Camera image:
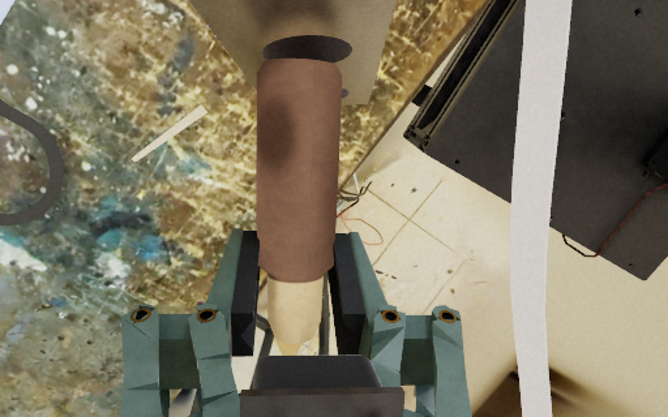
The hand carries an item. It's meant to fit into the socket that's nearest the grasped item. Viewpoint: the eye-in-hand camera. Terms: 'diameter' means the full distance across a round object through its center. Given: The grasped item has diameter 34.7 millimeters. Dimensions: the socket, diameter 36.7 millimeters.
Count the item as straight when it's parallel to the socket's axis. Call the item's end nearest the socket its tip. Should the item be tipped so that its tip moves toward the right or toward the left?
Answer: Its tip should move toward the left.

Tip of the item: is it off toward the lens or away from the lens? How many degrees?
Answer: Toward the lens, 9°

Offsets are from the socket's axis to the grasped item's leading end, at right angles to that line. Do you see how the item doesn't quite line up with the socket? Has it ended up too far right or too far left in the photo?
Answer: It's ended up too far left.
